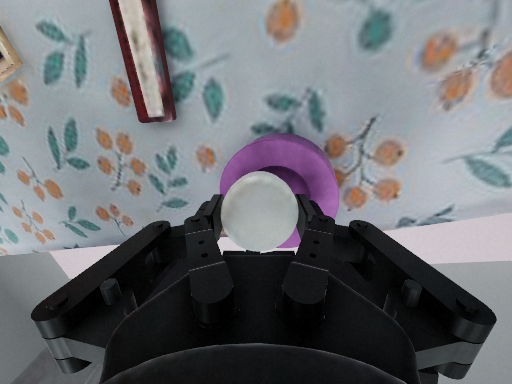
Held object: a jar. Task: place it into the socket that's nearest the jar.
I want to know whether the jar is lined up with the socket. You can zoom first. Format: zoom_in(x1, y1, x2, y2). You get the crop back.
zoom_in(160, 120, 340, 300)
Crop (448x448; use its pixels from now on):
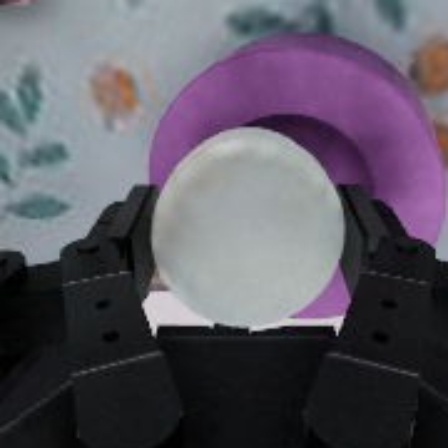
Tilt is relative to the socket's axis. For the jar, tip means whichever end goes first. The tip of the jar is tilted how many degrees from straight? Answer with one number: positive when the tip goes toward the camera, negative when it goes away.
-12°
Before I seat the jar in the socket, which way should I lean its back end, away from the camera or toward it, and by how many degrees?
Away from the camera, by 12 degrees.
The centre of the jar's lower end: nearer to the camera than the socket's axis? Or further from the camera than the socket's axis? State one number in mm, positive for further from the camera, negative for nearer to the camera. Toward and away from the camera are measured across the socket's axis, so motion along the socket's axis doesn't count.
4
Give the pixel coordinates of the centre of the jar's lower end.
(246, 204)
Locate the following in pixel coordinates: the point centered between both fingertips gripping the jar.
(247, 218)
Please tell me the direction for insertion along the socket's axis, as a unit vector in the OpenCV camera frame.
[0.24, -0.40, 0.88]
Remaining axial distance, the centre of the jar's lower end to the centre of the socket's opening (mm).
7 mm
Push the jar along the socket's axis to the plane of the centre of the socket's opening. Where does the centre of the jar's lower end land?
(251, 195)
